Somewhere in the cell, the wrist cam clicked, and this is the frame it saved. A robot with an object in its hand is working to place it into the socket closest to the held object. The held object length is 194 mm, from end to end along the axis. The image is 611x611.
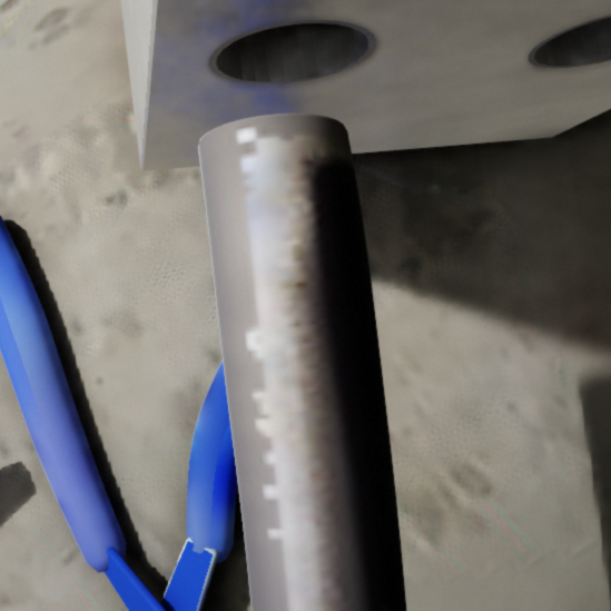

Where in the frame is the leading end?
(272, 133)
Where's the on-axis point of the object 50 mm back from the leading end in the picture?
(325, 549)
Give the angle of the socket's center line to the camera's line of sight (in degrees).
69°
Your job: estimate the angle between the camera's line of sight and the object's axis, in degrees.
75°
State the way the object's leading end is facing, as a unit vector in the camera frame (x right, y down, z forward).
[-0.13, -0.99, 0.08]
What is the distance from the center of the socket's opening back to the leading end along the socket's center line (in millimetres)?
10 mm
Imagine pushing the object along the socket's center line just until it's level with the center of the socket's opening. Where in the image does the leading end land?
(261, 55)
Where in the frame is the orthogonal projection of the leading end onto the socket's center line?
(303, 132)
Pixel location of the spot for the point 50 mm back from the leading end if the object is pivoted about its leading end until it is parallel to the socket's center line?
(330, 551)
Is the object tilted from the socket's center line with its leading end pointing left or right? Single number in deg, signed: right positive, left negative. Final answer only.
1
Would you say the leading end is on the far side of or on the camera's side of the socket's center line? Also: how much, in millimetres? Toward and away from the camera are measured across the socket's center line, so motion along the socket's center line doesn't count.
camera's side, 2 mm
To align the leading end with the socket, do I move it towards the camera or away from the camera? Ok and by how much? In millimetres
away, 2 mm
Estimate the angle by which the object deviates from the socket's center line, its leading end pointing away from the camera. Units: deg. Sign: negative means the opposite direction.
-1
